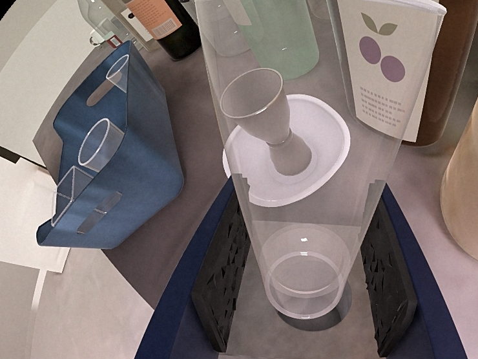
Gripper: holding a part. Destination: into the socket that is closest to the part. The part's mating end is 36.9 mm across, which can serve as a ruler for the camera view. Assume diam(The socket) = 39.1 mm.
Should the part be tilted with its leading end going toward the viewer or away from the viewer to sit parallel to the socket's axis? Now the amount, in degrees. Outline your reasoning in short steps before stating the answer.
If it were straight, the part would be seen about 31° from end-on
It's seen about 30° from end-on
Its rear end leans 31 - 30 = 1° toward the viewer, so its leading end points away from the viewer
Answer: 1 degree toward
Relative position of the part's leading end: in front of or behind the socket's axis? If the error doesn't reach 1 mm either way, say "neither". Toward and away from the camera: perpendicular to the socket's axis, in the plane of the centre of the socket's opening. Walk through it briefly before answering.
Leading end at [304, 284], socket at [311, 293]
Gap along the axis ≈ 13.1 mm
Pushed straight in, it lands at [303, 298]
Its miss has a component of 5.7 px toward the viewer
Scale that way ≈ 1.83 px/mm
Offset = 5.7 / 1.83 = 3.1 mm
Answer: In front
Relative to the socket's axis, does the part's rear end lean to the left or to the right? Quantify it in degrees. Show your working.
Leading end at [304, 284]
50 mm back along its center line: [308, 195]
If it were straight, that would be at [310, 194]
The difference has a component of 2.0 px to the left
At about 3.45 px/mm, that's 2.0 / 3.45 = 0.6 mm
Its rear end leans asin(0.6 / 50) = 1° that way, so its leading end points to the right
Answer: 1 degree left
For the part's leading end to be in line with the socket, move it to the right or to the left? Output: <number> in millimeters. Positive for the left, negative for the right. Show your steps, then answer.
Leading end at [304, 284], socket at [311, 293]
Gap along the axis ≈ 13.1 mm
Pushed straight in, it lands at [303, 298]
Its miss has a component of 8.1 px to the left
Scale that way ≈ 2.1 px/mm
Offset = 8.1 / 2.1 = 3.9 mm
Answer: -3.9
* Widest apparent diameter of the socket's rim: 81 px
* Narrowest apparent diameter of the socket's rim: 71 px
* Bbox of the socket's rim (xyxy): [271, 260, 352, 331]
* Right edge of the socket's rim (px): [352, 296]
